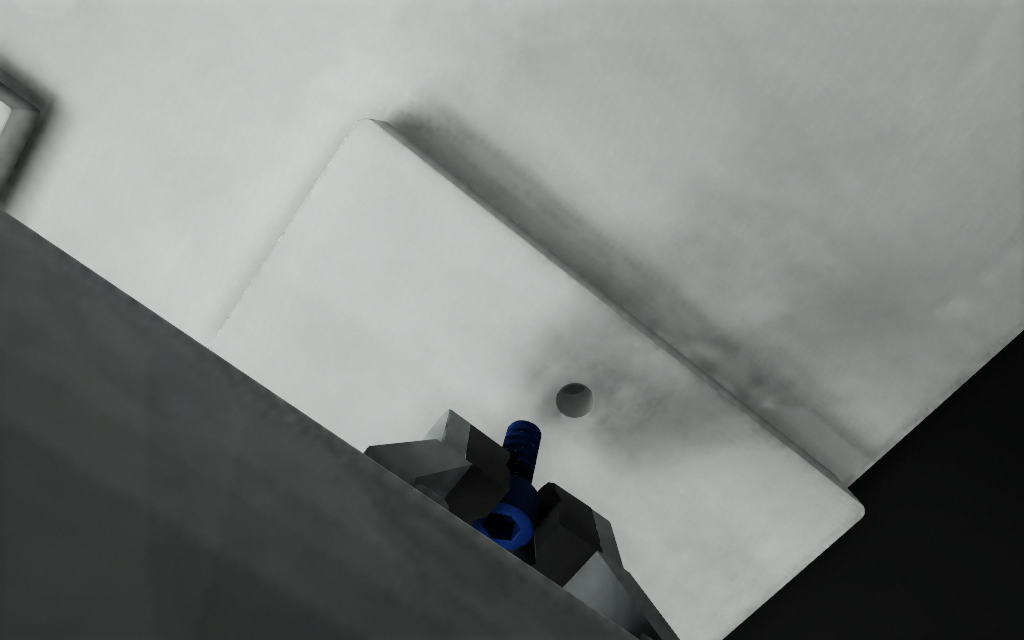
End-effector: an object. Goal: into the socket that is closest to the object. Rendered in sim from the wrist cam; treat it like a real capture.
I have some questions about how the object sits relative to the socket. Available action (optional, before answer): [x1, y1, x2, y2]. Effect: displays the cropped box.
[440, 330, 680, 570]
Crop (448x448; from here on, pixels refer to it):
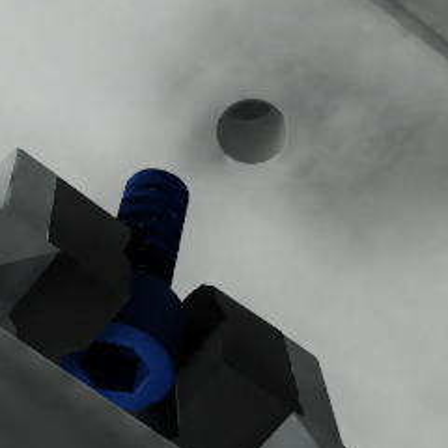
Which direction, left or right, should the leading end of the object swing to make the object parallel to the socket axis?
left
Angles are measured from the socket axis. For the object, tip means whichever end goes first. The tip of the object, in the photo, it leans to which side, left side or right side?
right
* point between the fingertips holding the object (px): [121, 291]
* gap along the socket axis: 7.9 mm
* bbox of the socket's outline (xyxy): [217, 99, 287, 163]
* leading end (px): [157, 191]
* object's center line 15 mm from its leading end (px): [136, 278]
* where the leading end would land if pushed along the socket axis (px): [158, 162]
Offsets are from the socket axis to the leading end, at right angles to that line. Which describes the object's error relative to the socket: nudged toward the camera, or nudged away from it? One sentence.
It's nudged away from the camera.
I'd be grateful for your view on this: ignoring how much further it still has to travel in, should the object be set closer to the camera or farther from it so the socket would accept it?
closer
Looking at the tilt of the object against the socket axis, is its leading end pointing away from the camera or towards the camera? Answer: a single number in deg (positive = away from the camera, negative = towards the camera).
-11
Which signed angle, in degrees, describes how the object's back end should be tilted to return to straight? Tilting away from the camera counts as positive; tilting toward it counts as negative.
-11°
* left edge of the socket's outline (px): [217, 133]
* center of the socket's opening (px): [252, 132]
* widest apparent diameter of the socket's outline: 70 px
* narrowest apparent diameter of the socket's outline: 63 px
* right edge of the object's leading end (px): [190, 193]
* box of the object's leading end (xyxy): [125, 165, 189, 217]
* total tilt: 14°
